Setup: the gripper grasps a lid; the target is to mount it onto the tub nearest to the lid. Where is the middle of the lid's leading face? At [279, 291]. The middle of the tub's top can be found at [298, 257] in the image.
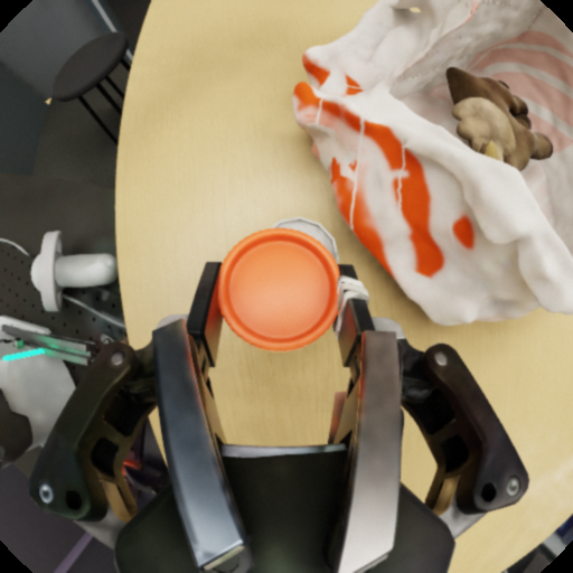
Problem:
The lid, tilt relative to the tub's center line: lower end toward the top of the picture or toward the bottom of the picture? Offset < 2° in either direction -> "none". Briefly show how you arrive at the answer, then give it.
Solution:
Lower end at [279, 291]
10 mm back along its center line: [280, 285]
If it were straight, that would be at [279, 291]
The difference has a component of 6.2 px toward the top of the picture
At about 2.59 px/mm, that's 6.2 / 2.59 = 2.4 mm
Its back end leans asin(2.4 / 10) = 14° that way, so its lower end points toward the bottom of the picture
So: down

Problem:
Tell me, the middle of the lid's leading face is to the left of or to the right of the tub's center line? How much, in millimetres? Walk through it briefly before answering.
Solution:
Lower end at [279, 291], tub at [298, 257]
Gap along the axis ≈ 30.8 mm
Pushed straight on, it lands at [280, 290]
Its miss has a component of 18.1 px left
Scale that way ≈ 1.85 px/mm
Offset = 18.1 / 1.85 = 9.8 mm
So: left, 9.8 mm

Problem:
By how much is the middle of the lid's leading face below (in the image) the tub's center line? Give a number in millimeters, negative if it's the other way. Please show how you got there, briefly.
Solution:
Lower end at [279, 291], tub at [298, 257]
Gap along the axis ≈ 30.8 mm
Pushed straight on, it lands at [280, 290]
Its miss has a component of 33.8 px toward the bottom of the picture
Scale that way ≈ 1.84 px/mm
Offset = 33.8 / 1.84 = 18.4 mm
So: 18.4

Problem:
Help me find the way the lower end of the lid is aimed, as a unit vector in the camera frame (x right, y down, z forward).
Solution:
[-0.05, 0.25, 0.97]
